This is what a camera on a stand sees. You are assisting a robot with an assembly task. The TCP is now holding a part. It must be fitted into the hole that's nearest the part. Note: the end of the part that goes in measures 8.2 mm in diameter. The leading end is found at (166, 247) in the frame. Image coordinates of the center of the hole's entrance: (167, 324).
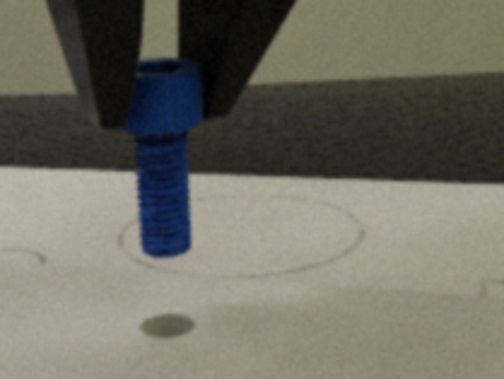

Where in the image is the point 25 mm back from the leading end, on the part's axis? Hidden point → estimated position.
(157, 90)

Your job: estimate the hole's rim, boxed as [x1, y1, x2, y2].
[140, 313, 194, 336]

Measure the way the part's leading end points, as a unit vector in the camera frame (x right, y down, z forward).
[0.05, 0.85, 0.52]

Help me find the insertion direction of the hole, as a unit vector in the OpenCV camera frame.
[0.06, 0.88, 0.47]

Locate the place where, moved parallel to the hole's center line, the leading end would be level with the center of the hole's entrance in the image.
(171, 318)

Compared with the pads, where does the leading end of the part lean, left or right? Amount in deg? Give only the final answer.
right, 3°

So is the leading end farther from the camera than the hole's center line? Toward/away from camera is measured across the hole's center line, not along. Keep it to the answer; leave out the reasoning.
yes

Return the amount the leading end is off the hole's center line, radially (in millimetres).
2.5 mm
